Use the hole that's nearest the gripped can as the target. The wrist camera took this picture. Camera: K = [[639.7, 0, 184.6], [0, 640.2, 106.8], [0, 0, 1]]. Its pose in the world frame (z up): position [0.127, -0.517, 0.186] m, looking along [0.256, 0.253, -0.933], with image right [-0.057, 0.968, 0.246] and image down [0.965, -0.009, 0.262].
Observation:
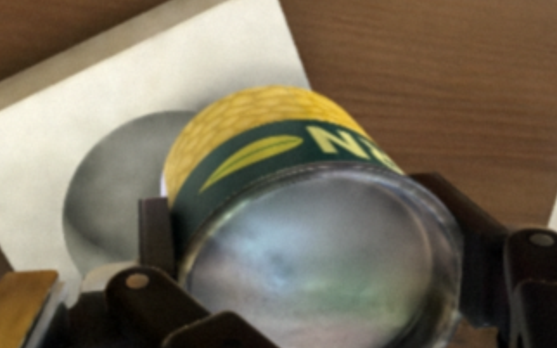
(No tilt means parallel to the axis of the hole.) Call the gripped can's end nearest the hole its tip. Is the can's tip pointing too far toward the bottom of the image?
No
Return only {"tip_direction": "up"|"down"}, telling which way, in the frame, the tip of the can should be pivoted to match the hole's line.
{"tip_direction": "down"}
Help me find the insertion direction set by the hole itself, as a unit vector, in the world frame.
[0.00, 0.00, -1.00]
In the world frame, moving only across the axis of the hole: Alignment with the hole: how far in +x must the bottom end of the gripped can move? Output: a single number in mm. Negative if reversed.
10
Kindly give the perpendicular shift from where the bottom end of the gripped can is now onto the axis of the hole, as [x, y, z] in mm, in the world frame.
[10.1, -27.3, 0.0]
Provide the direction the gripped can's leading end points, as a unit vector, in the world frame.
[-0.08, 0.15, -0.98]
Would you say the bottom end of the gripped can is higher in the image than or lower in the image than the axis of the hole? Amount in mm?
8 mm higher
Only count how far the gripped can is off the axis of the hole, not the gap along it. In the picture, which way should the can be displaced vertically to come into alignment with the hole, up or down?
Down
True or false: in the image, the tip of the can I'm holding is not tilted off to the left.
True
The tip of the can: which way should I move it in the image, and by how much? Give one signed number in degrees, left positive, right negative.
9°
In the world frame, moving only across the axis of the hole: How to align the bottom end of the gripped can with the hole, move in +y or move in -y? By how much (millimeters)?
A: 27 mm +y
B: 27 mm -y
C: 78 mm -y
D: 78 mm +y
B
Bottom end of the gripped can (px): (266, 186)
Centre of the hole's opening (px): (171, 213)
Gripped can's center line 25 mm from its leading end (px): (287, 229)
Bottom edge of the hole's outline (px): (171, 307)
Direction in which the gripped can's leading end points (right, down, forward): [-0.09, -0.34, 0.94]
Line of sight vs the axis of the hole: 28°
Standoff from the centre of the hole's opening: 6 mm
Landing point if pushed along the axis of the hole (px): (259, 178)
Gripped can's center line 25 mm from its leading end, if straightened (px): (302, 222)
